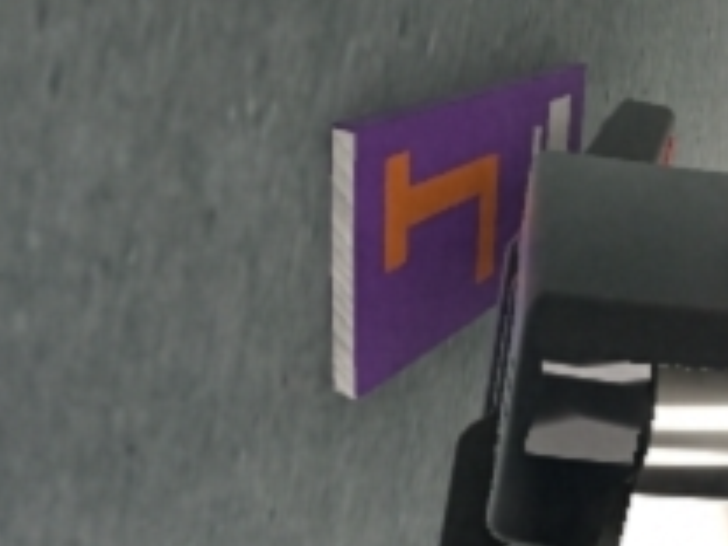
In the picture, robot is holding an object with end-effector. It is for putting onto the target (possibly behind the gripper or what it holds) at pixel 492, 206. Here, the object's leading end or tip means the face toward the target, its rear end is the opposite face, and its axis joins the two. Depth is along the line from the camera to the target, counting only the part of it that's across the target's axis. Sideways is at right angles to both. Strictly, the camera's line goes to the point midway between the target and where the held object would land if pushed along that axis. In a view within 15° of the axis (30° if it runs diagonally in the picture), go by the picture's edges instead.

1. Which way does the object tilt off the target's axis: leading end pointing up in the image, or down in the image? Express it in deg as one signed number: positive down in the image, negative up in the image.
-1.2

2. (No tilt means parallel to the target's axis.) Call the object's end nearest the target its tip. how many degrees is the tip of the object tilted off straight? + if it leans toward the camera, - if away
+12.9°

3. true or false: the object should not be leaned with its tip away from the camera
false

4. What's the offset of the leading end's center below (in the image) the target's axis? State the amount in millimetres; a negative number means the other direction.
8.6
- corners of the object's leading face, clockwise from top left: (617,99), (586,263), (469,470), (505,242)
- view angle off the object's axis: 81.0 degrees
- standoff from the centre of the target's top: 18.6 mm
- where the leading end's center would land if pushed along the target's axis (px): (493,240)
